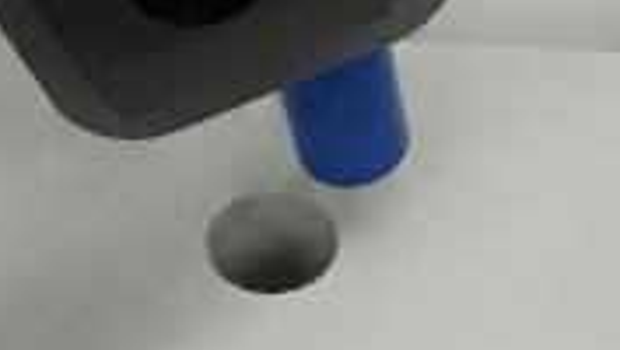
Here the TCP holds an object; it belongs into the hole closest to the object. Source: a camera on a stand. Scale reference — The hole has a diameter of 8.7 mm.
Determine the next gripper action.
Tilt the object's tail end 10.1° to the right and 3.5° away from the viewer, pivoting on its bottom. Shift the object 0.56 cm to the left and 0.38 cm toward the viewer. Then push it straight in.
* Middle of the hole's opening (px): [272, 238]
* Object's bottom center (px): [354, 146]
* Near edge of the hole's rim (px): [271, 290]
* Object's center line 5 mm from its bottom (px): [342, 99]
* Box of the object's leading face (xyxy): [298, 102, 411, 192]
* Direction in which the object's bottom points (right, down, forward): [0.12, 0.63, 0.77]
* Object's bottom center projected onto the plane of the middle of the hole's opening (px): [352, 196]
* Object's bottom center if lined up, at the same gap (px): [271, 189]
